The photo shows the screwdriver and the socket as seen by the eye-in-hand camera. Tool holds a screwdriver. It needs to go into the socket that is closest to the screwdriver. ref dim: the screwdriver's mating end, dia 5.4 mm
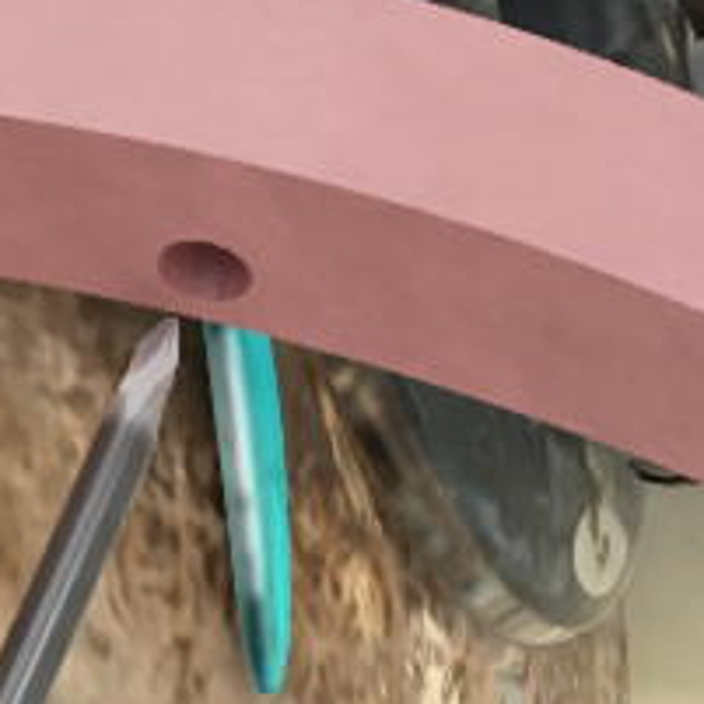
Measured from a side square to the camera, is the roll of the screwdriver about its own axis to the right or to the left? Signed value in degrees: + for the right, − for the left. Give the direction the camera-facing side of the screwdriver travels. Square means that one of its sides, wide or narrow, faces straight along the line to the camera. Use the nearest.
-7

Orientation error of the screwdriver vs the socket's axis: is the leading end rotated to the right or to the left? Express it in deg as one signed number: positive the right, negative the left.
10

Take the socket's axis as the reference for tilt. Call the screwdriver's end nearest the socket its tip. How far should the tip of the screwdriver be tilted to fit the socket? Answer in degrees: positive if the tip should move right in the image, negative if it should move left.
-10°

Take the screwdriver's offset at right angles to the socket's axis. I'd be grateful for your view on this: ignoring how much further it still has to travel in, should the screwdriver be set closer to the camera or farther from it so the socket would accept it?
closer
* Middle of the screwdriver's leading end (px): (173, 320)
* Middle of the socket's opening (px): (204, 271)
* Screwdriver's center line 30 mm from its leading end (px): (62, 585)
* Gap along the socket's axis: 4.1 mm
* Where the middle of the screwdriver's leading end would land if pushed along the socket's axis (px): (178, 286)
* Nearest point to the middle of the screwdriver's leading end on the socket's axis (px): (199, 305)
